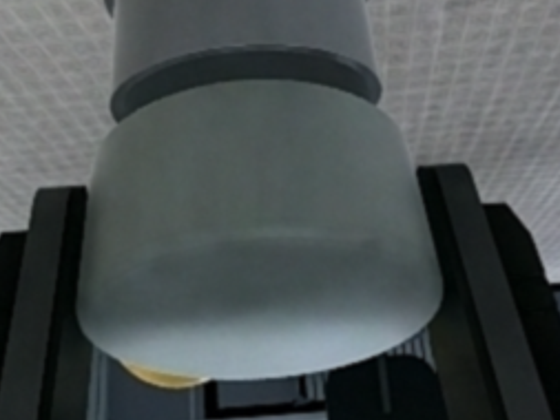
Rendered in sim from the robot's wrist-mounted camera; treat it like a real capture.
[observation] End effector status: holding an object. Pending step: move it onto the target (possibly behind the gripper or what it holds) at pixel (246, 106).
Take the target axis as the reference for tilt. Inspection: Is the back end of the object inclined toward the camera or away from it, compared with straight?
The back end is inclined 12° toward the camera.

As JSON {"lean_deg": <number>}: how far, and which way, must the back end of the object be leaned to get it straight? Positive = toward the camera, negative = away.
{"lean_deg": -12}

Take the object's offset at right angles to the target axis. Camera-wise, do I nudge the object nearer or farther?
nearer

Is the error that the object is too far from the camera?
Yes
